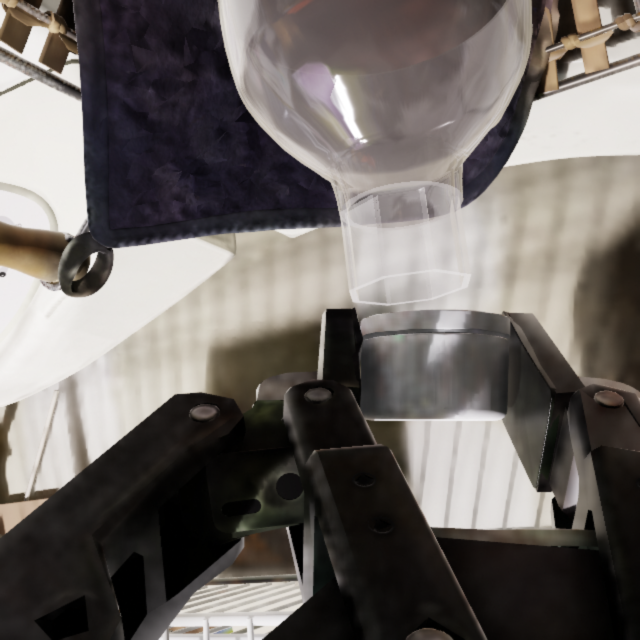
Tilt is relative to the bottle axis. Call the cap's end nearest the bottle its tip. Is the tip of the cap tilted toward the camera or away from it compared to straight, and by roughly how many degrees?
Toward the camera, 4°
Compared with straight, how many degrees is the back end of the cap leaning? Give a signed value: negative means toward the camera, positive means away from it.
+4°
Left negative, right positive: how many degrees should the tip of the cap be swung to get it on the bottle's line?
-7°
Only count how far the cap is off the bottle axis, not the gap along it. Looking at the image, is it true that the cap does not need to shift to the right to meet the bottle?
Yes
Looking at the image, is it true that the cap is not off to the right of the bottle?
No
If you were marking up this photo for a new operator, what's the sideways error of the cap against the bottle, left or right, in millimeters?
Right, 4.0 mm
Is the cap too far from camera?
Yes
